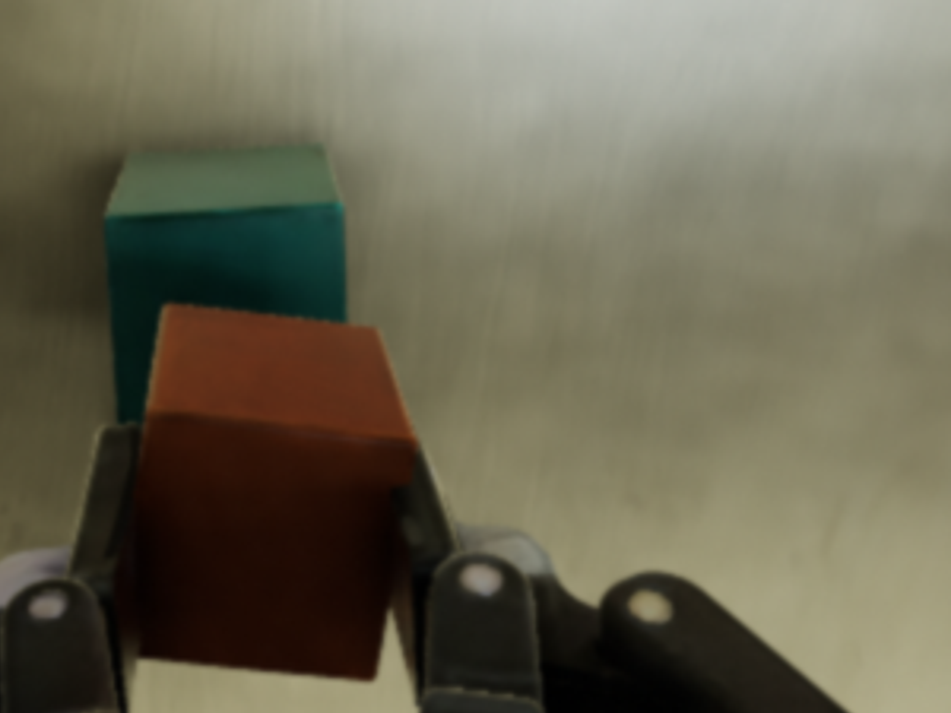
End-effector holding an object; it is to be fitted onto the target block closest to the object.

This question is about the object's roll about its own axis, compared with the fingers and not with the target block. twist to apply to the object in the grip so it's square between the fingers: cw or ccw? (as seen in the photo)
ccw
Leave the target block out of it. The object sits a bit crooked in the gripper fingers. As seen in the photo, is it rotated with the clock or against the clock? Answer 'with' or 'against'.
with
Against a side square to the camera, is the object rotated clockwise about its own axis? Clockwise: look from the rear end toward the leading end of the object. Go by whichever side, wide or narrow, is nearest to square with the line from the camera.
Yes
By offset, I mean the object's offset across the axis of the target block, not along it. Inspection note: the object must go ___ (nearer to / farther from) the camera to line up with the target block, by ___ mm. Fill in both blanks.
Nearer to, 2.9 mm
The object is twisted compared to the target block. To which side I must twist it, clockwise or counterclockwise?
Counterclockwise
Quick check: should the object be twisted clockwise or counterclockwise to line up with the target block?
counterclockwise
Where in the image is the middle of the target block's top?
[229, 322]
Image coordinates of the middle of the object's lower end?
[257, 414]
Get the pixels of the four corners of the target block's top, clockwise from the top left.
[100, 216], [344, 203], [353, 425], [116, 439]
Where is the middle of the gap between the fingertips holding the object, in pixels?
[258, 468]
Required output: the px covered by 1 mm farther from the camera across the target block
4.5
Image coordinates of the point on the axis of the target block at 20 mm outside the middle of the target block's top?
[228, 366]
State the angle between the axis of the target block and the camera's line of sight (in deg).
24°
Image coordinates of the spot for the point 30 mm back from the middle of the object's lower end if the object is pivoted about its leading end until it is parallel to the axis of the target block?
[262, 515]
